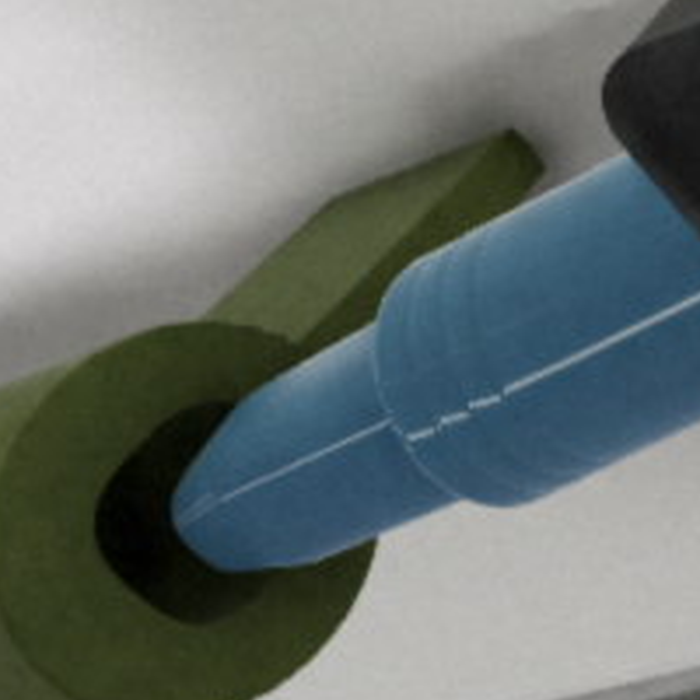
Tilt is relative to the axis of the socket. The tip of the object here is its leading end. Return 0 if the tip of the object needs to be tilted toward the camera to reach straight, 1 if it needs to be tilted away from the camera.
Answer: 1
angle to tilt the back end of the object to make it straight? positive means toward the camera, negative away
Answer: +11.1°
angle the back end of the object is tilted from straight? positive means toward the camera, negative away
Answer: -11.1°
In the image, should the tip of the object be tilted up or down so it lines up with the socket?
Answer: up
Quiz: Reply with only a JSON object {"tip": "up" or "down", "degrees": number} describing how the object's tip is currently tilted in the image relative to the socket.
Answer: {"tip": "down", "degrees": 7.7}
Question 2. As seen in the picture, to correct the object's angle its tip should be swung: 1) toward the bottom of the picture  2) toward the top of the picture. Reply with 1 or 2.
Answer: 2
